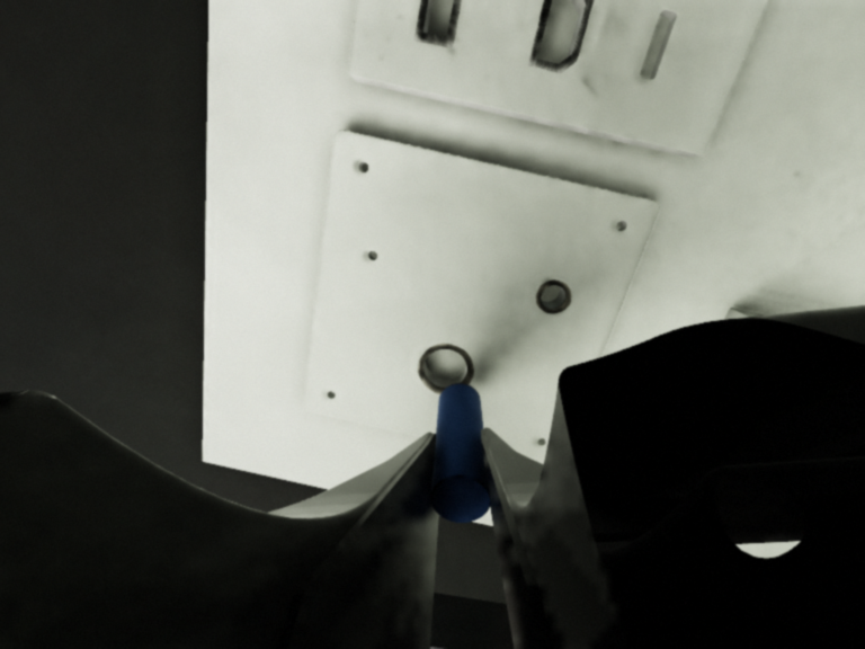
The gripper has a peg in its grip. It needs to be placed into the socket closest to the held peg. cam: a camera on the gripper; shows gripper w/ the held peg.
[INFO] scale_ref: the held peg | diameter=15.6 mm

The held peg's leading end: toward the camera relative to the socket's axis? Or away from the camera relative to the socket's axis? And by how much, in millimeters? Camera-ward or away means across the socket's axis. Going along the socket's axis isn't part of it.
Away, 7.3 mm

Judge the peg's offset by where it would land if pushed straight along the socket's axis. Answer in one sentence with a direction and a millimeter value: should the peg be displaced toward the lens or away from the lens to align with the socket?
It should be displaced 7.3 mm toward the lens.

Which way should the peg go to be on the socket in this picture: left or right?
left

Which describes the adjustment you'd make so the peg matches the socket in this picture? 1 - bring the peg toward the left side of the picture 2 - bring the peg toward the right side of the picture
1
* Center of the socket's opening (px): [445, 369]
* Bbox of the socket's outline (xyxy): [423, 349, 467, 388]
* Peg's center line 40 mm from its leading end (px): [460, 475]
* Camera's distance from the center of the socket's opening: 15.7 cm
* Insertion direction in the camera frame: [0.07, -0.33, 0.94]
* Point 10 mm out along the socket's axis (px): [444, 380]
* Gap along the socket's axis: 11.5 mm
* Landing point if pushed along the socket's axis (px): [459, 386]
